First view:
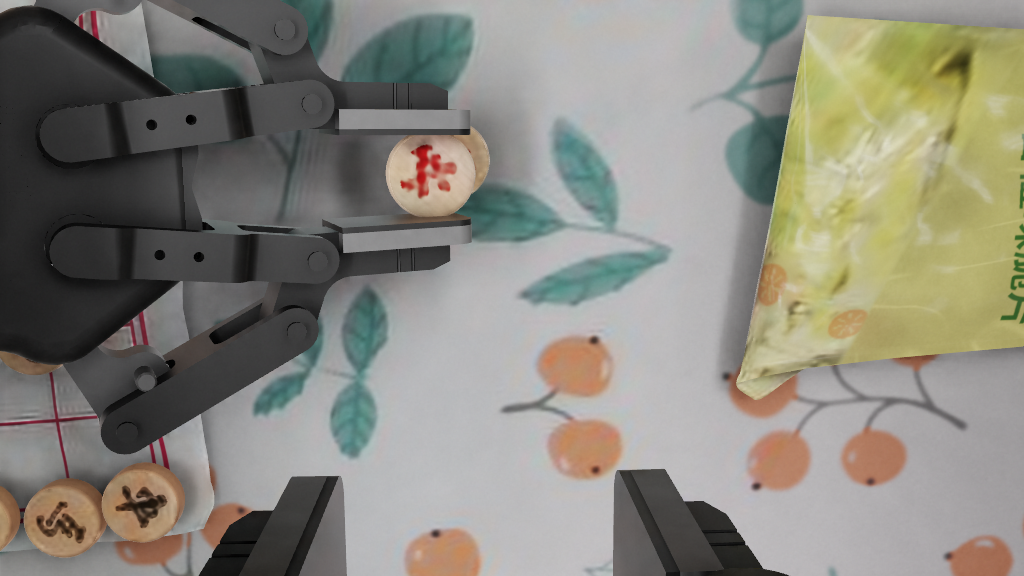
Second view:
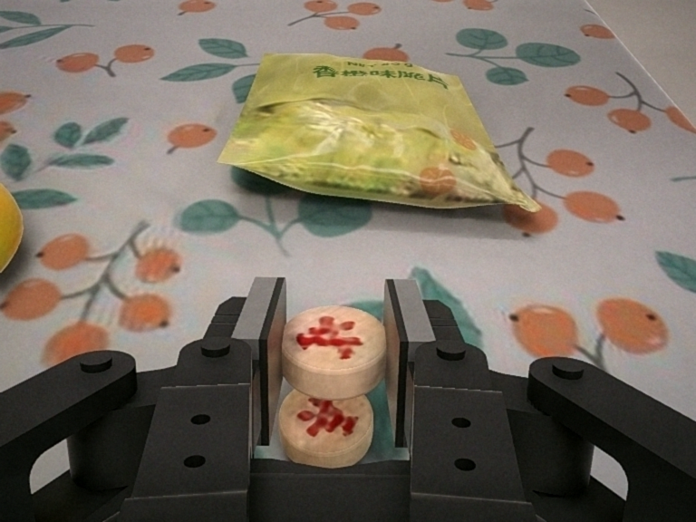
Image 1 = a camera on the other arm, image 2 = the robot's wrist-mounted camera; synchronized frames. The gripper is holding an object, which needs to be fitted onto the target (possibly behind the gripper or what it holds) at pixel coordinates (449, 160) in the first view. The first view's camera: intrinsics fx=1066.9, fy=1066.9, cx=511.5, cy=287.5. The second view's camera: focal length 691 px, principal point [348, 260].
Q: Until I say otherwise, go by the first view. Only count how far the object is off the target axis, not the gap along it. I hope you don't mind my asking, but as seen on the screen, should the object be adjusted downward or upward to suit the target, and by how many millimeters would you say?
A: Upward, 2.2 mm
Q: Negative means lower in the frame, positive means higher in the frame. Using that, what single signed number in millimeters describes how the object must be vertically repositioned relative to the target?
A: +2.2 mm
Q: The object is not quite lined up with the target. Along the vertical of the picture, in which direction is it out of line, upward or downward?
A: Downward
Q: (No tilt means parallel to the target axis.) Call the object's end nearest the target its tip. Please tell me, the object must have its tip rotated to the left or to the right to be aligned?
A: To the right.
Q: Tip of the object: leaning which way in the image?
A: Left
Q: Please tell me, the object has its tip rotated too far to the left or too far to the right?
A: Too far to the left.
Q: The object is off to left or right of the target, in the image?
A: Left
